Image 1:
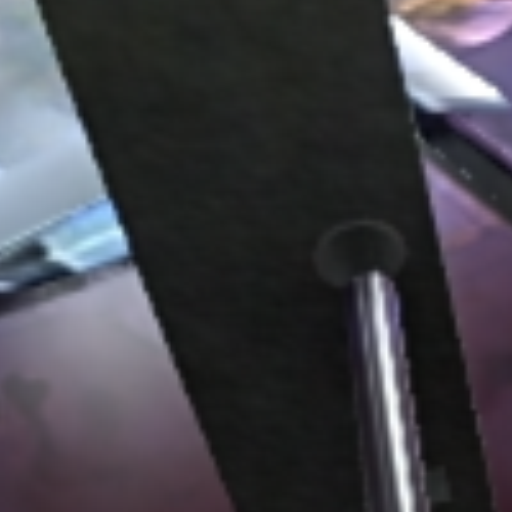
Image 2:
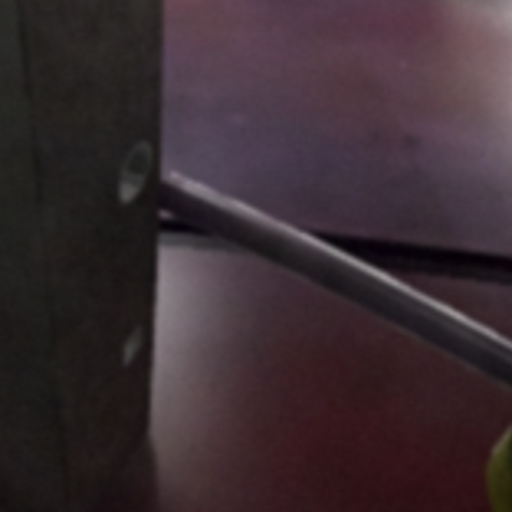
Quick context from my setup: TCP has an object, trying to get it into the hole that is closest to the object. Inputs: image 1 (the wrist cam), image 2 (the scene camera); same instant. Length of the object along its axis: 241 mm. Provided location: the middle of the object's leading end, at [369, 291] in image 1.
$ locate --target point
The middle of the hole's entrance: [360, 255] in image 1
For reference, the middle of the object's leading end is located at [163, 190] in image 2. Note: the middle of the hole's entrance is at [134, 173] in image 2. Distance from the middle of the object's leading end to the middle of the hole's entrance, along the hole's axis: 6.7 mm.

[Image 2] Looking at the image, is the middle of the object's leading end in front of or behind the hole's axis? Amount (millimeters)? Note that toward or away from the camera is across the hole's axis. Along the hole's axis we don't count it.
1.5 mm behind
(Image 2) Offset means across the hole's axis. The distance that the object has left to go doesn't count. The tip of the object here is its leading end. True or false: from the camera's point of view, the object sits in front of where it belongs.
False
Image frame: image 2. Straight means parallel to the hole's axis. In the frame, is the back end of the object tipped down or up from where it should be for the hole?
down
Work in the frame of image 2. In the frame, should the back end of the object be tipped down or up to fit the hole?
up
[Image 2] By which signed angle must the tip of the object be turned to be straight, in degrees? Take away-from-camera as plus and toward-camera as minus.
+1.7°
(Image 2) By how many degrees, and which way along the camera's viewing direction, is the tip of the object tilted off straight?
1.7° toward the camera
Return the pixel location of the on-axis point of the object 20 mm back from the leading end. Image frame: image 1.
[385, 385]
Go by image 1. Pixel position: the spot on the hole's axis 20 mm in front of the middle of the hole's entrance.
[377, 338]
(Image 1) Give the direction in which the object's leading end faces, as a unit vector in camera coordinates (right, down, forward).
[-0.11, -0.60, 0.79]
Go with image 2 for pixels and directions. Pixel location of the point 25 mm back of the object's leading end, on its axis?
[272, 239]
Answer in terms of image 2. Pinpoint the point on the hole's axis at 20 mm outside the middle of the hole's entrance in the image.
[222, 204]
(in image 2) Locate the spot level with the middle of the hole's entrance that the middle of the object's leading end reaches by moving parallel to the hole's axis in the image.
[135, 180]
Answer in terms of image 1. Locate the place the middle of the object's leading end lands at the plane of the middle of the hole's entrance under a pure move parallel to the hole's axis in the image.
[363, 265]
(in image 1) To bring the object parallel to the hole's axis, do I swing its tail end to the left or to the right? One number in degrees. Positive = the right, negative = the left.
1.2
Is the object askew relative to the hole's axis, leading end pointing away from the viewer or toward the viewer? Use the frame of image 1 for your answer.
toward
